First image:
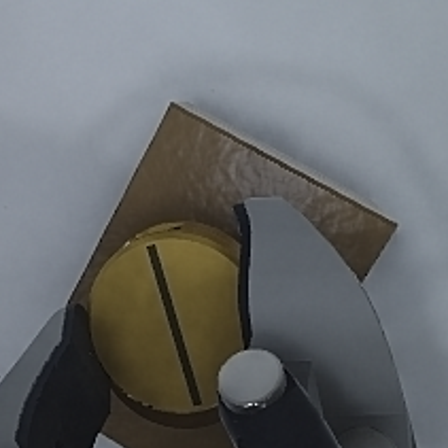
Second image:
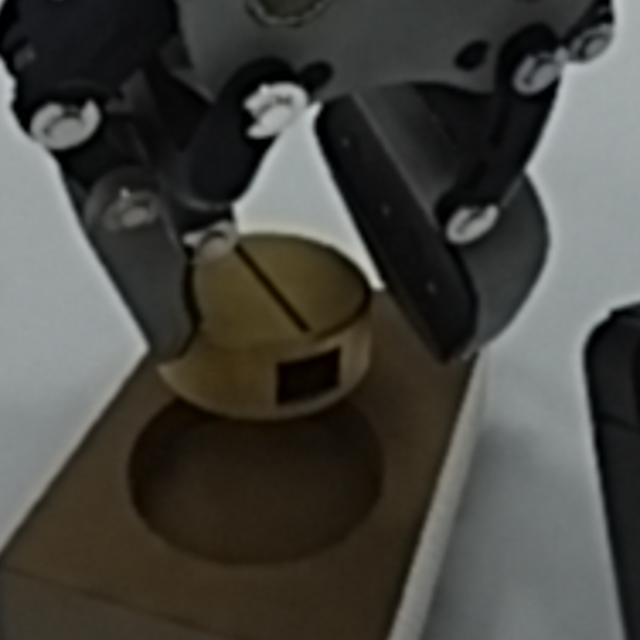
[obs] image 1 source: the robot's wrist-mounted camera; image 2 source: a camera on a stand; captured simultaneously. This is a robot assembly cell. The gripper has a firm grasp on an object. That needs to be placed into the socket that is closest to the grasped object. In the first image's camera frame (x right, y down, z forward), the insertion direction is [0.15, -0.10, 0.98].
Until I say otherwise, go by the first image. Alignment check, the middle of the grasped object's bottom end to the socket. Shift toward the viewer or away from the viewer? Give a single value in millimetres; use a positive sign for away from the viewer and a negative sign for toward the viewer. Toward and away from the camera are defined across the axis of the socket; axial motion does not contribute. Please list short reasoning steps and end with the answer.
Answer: The first image: leading end at x=184, y=299, socket at x=177, y=348
The second image: leading end at x=263, y=355, socket at x=257, y=460
Let g be the gap along the axis, d the offset away from the first image's camera, and s the offset to the right in the first image
s ≈ -2.7 mm
In the first image it looks -11.1 mm out along the axis: 0.5 g + 0.87 d + 0.02 s = -11.1
In the second image it looks 18.6 mm out along the axis: 0.73 g - 0.67 d - 0.14 s = 18.6
Solving: g = 8.7 mm, d = -17.7 mm
So: 17.7
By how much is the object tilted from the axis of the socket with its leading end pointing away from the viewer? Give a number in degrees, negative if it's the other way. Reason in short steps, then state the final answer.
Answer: Leading end at x=184, y=299
10 mm back along its center line: x=178, y=314
If it were straight, that would be at x=177, y=317
The difference has a component of 2.9 px toward the viewer
At about 4.13 px/mm, that's 2.9 / 4.13 = 0.7 mm
Its back end leans asin(0.7 / 10) = 4° that way, so its leading end points away from the viewer
So: 4
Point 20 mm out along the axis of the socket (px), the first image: x=162, y=392
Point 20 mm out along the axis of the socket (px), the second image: x=257, y=369
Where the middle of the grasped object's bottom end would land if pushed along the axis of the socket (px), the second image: x=263, y=392
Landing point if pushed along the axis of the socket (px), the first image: x=189, y=286
